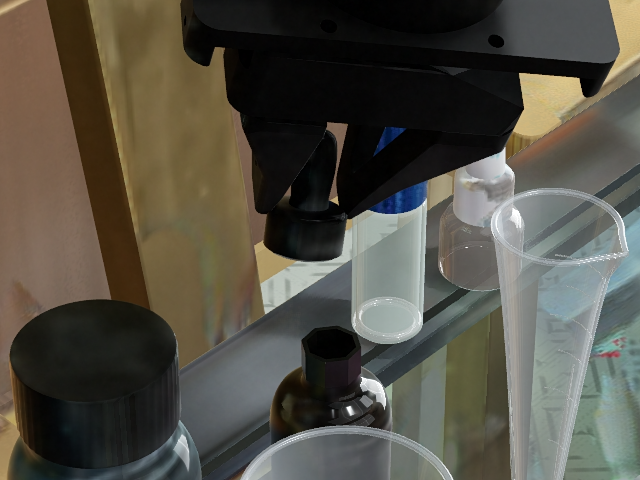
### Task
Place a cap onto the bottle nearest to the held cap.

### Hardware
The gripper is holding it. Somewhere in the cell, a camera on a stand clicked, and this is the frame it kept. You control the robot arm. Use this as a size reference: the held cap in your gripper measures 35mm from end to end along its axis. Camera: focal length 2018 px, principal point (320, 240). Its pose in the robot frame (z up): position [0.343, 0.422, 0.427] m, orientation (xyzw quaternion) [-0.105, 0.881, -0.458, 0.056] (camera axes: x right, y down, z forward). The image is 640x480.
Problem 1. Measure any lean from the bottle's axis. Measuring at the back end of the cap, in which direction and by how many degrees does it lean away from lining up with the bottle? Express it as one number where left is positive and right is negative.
-7.6°
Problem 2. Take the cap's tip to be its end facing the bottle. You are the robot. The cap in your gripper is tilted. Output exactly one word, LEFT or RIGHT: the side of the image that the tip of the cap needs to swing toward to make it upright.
RIGHT
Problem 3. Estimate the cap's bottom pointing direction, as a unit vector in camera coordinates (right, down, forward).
[-0.13, 0.94, 0.32]
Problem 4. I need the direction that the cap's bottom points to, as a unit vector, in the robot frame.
[0.06, 0.30, -0.95]
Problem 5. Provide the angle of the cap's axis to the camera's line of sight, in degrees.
70.8
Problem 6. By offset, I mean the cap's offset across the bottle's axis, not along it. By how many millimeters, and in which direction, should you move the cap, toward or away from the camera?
1.5 mm toward the camera
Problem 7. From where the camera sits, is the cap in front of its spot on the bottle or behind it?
behind
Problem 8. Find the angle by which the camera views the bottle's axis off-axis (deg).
52.0
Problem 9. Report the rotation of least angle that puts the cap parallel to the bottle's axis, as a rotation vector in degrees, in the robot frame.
[-17, 4, 0]
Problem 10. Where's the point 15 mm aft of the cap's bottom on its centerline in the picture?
(309, 198)
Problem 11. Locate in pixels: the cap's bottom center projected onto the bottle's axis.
(331, 253)
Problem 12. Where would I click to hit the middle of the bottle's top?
(331, 343)
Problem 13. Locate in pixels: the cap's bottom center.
(302, 250)
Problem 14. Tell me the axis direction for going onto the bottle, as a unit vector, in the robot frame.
[0.00, 0.00, -1.00]
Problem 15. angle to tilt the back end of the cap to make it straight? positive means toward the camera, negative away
+16.0°
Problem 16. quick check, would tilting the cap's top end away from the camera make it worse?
yes
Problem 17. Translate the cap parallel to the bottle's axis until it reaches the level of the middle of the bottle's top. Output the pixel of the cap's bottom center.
(303, 340)
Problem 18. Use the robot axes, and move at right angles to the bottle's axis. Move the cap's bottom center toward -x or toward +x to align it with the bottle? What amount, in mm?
8.0 mm -x
